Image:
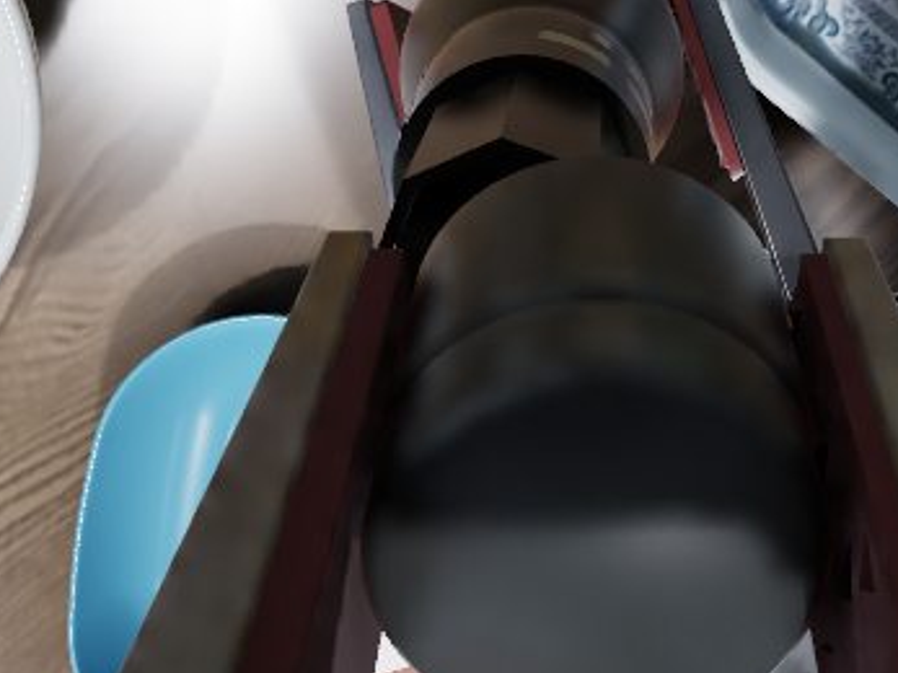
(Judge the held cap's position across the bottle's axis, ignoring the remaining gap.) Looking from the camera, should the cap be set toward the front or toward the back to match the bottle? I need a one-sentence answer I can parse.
It should be set toward the back.

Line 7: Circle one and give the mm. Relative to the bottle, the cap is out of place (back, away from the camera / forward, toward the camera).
Forward, toward the camera, 1.1 mm

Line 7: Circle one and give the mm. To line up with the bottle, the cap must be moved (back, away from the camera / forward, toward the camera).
Back, away from the camera, 1.1 mm

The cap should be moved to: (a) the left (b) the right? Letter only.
a

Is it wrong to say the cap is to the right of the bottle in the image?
No

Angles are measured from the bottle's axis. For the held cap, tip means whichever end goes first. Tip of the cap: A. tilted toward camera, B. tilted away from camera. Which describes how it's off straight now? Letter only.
A

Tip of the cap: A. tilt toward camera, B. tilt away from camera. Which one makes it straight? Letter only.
B
